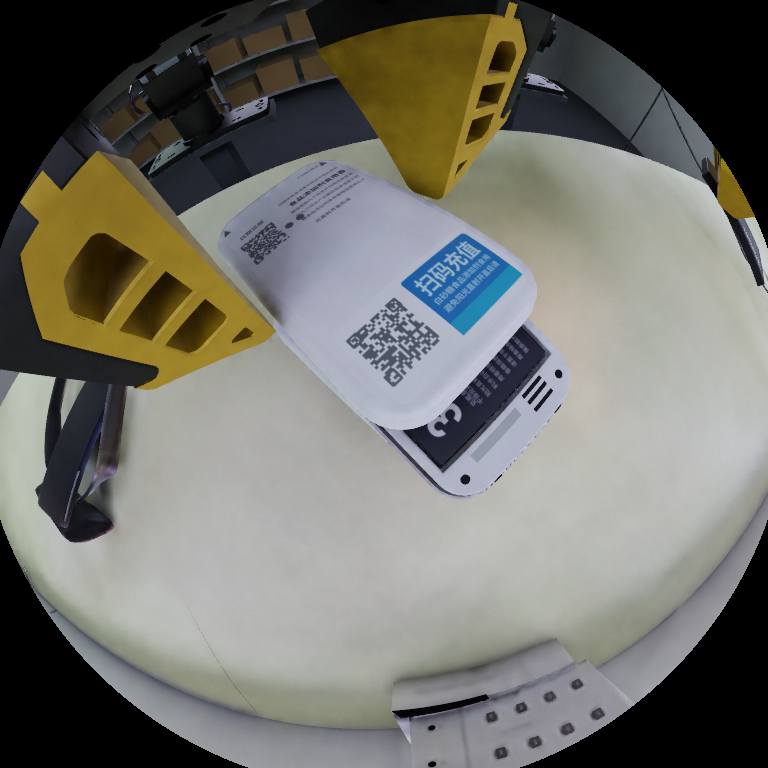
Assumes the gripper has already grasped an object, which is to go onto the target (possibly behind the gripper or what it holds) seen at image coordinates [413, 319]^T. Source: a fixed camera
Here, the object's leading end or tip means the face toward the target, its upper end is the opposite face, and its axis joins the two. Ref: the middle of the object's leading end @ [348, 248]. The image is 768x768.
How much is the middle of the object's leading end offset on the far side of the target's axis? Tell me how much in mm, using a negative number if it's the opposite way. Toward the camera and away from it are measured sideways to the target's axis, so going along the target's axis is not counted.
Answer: +23
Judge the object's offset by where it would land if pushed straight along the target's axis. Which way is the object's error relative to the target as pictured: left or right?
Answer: Left
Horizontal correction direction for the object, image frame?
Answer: right
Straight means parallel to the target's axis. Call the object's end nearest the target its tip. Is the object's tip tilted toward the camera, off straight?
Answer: Yes.
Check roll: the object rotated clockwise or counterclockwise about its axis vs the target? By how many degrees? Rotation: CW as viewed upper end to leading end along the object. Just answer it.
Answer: Counterclockwise, 1 degree
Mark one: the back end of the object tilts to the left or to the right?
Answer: left
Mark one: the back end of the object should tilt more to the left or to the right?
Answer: right
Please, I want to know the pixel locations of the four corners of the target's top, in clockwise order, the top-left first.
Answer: [282, 299], [388, 214], [548, 351], [441, 468]
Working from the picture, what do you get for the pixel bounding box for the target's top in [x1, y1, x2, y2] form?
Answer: [282, 214, 548, 468]
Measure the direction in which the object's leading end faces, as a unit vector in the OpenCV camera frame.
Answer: [0.12, 0.25, 0.96]
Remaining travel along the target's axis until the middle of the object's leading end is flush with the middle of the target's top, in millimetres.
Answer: 9 mm
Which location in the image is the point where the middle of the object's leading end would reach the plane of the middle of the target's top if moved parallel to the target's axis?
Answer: [353, 264]
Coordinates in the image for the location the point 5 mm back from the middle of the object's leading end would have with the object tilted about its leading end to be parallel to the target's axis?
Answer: [345, 238]
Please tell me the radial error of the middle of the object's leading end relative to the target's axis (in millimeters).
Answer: 28 mm
